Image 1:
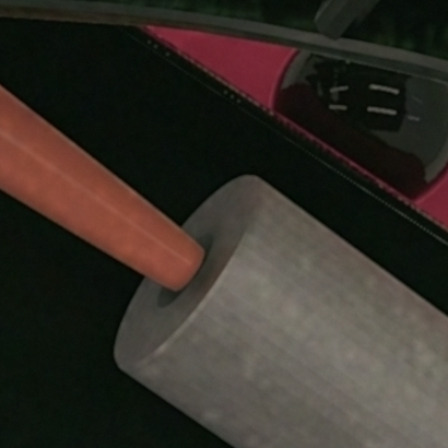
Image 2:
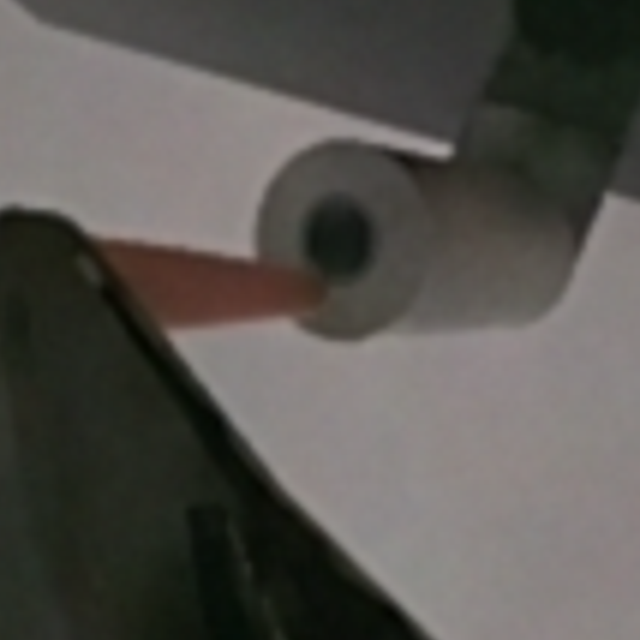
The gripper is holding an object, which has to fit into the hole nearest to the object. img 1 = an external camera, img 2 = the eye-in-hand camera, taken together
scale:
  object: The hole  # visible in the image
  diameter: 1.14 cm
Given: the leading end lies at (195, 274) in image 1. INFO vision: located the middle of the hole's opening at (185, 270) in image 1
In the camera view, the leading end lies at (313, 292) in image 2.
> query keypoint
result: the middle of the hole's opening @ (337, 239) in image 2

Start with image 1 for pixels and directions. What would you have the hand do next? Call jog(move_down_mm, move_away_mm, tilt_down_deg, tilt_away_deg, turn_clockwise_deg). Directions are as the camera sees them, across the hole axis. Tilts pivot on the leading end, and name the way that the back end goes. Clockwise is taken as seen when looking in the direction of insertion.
jog(0.3, 8.4, -1, -1, 0)
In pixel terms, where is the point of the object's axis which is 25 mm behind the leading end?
(25, 156)
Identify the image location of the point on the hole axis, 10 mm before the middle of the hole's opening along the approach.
(121, 224)
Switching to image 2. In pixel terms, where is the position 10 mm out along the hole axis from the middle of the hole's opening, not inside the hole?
(302, 236)
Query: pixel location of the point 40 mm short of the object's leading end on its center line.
(140, 288)
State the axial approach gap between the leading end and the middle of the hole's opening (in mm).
1.0 mm
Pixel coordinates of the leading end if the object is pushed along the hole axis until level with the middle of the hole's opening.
(316, 292)
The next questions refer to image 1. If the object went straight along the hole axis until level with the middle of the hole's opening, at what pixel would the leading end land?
(201, 278)
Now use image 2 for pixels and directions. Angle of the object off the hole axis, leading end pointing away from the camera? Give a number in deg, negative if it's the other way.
-0.2
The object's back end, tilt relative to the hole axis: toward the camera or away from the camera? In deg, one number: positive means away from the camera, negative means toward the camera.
+0.2
